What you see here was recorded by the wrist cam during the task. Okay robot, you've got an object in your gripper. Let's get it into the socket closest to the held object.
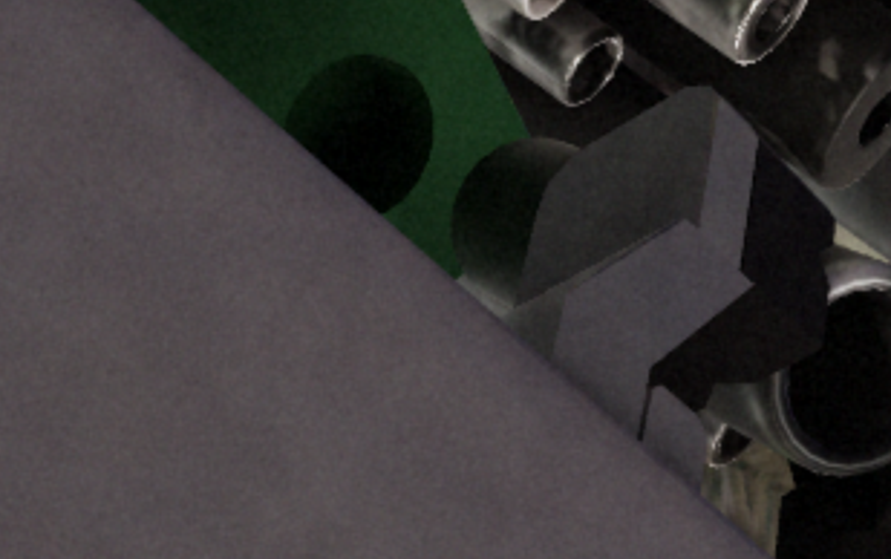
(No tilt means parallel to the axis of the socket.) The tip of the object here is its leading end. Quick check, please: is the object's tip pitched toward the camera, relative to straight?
No
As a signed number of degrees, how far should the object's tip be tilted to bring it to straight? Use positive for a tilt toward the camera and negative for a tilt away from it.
+11°
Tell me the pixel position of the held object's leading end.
[526, 219]
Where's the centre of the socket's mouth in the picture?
[359, 139]
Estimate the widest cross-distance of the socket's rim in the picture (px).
174 px
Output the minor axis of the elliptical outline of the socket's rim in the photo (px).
147 px
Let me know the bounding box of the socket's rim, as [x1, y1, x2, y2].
[281, 53, 433, 223]
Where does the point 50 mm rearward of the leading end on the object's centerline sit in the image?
[779, 335]
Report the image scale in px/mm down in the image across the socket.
9.2
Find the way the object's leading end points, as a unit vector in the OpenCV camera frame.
[-0.49, -0.20, 0.85]
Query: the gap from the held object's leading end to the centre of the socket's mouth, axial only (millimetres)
33.2 mm
